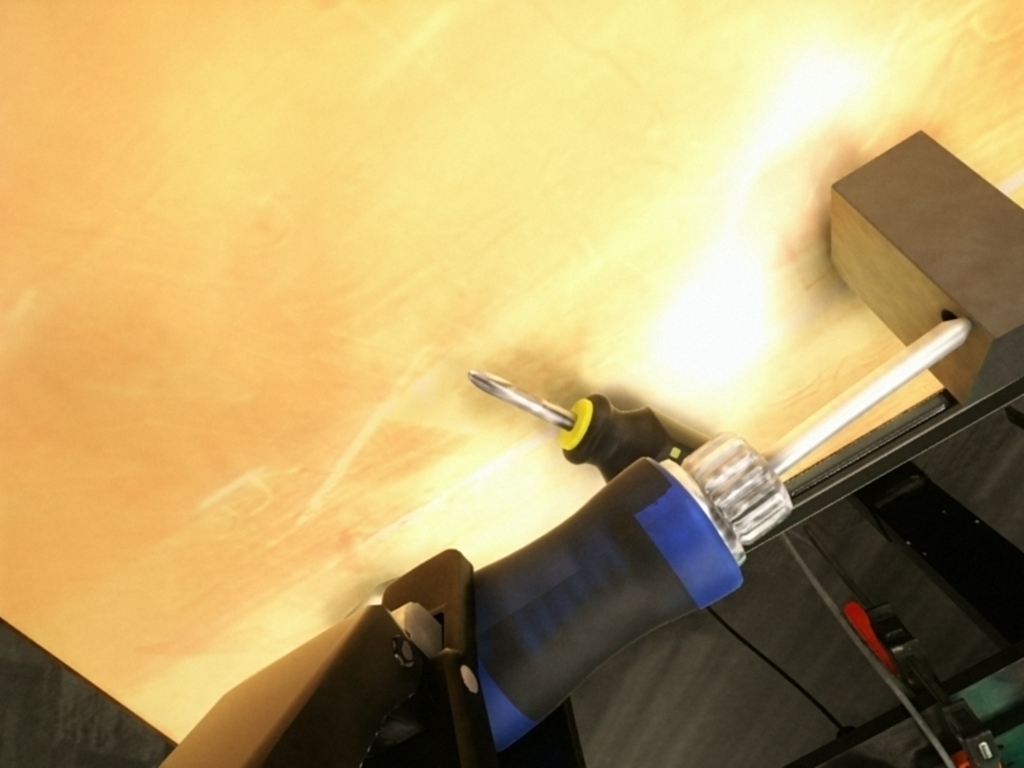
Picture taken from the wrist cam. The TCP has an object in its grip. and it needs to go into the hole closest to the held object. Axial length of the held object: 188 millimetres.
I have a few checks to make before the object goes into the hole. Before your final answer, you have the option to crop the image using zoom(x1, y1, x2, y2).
zoom(820, 270, 1020, 470)
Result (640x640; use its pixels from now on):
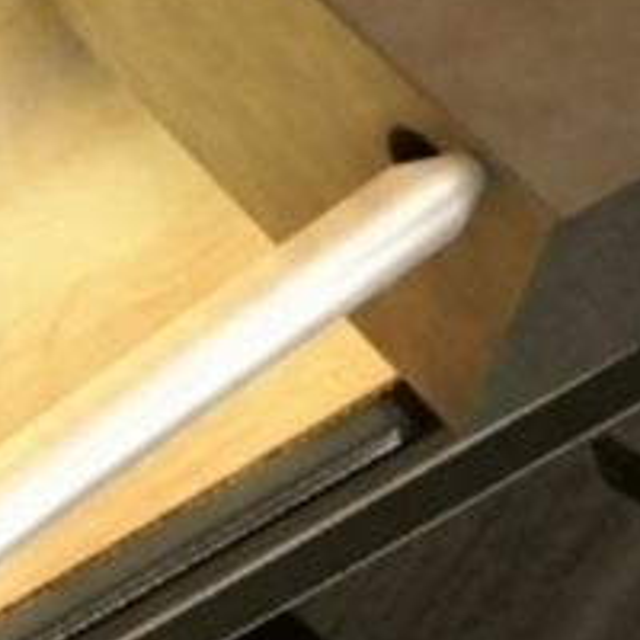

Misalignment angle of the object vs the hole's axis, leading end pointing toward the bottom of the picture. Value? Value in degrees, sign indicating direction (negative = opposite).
-5.5

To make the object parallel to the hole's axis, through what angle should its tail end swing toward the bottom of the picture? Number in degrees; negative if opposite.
-5.5

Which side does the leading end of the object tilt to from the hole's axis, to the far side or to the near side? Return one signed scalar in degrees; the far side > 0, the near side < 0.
7.1

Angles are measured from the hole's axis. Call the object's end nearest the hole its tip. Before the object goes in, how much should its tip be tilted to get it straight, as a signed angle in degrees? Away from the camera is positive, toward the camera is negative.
-7.1°

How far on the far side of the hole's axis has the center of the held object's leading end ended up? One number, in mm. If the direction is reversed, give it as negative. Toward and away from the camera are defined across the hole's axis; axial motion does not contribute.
-6.7

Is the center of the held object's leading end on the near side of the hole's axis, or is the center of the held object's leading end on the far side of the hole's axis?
near side

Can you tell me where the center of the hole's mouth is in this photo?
(426, 171)

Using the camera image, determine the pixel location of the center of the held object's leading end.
(469, 169)

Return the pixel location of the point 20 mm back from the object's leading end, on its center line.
(239, 330)

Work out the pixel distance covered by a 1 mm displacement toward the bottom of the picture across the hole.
13.9

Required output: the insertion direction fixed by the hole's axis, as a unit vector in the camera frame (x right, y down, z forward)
[0.84, -0.52, -0.16]

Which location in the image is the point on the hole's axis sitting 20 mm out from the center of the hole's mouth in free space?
(178, 311)

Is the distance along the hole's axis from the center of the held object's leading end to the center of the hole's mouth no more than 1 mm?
yes

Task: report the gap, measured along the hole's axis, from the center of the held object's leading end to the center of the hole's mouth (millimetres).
0.4

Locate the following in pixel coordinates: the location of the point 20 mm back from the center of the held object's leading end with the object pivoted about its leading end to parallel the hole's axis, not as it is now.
(209, 314)

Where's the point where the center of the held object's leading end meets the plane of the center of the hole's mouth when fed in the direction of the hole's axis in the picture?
(474, 166)

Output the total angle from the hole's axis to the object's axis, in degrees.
9.0
